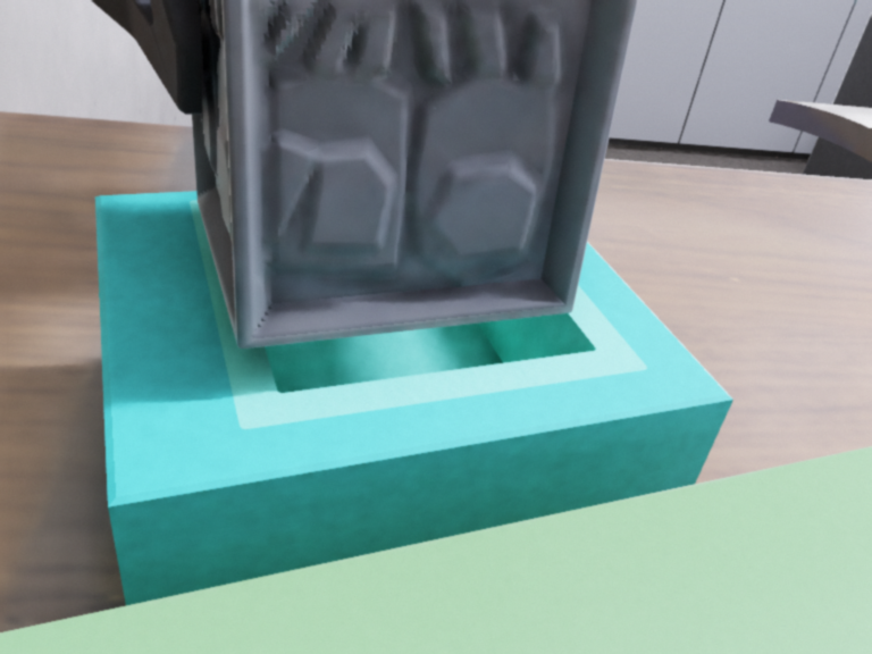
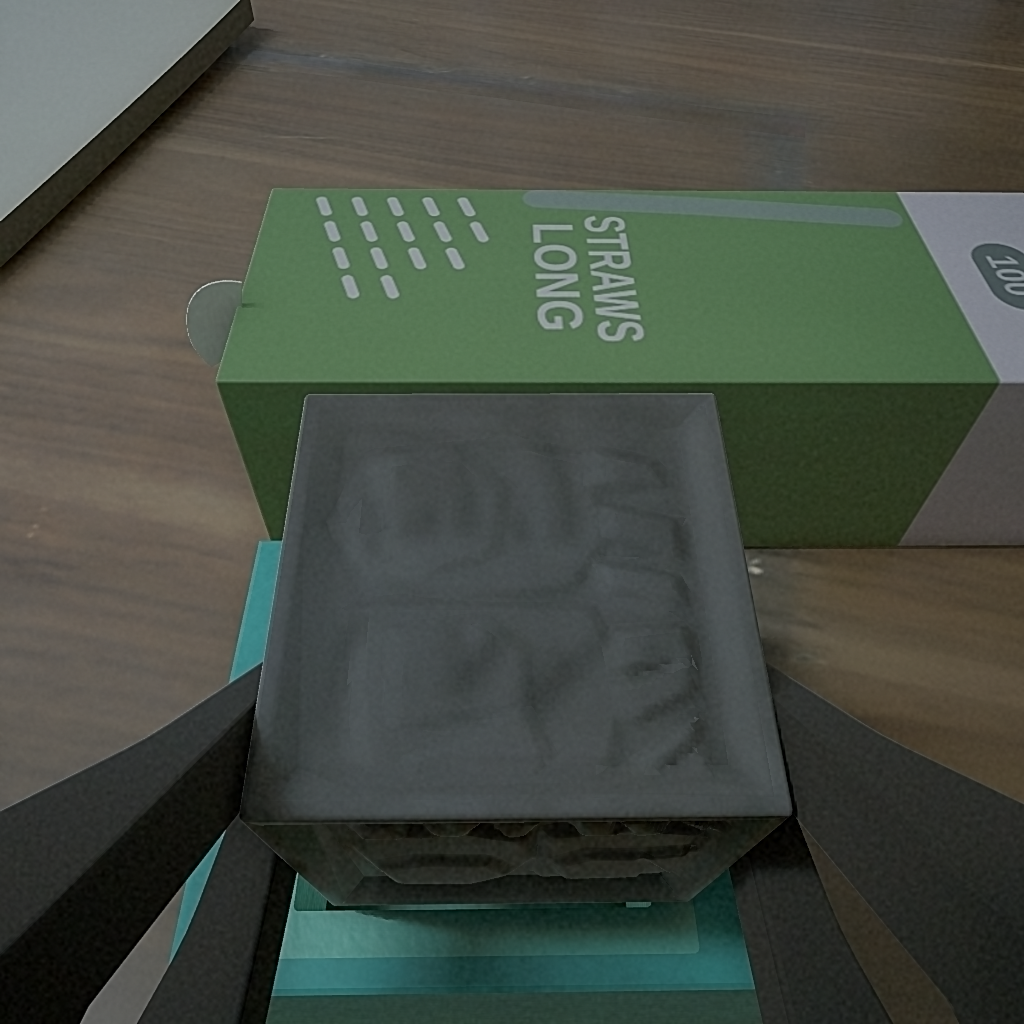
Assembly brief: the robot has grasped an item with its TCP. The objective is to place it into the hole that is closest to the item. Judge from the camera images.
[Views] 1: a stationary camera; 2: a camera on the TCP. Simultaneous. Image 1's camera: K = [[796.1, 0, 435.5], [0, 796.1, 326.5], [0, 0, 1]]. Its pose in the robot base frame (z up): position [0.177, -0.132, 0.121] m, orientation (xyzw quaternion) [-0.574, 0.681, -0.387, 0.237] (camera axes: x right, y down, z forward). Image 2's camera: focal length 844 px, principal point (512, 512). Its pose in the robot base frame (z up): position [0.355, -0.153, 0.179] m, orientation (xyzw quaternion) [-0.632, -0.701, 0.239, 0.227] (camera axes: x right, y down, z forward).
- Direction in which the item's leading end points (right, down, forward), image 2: [-0.01, 0.54, 0.84]
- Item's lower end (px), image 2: (509, 728)
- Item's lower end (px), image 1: (369, 253)
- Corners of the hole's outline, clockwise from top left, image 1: (226, 214), (478, 199), (597, 350), (278, 393)
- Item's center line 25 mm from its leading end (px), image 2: (511, 670)
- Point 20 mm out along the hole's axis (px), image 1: (409, 178)
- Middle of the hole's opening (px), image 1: (398, 277)
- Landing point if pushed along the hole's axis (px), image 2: (509, 741)
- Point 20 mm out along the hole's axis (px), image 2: (473, 684)
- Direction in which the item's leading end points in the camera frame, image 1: [-0.09, 0.85, 0.51]
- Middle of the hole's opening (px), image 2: (475, 739)

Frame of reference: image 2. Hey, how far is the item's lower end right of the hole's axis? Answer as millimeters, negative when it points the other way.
5.8

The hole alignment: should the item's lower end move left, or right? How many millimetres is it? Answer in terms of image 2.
5.8 mm left
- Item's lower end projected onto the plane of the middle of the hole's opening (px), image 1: (367, 278)

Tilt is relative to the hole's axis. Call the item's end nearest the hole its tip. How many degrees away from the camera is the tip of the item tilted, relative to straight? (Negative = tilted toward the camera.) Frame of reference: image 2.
5.6°

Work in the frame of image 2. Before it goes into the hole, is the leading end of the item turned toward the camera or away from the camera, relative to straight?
away
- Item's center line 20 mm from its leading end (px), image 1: (375, 144)

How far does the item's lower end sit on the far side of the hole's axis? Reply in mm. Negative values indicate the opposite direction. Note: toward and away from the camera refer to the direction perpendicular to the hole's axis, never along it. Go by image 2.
-0.5
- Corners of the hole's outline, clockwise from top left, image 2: (334, 604), (618, 603), (651, 907), (293, 911)
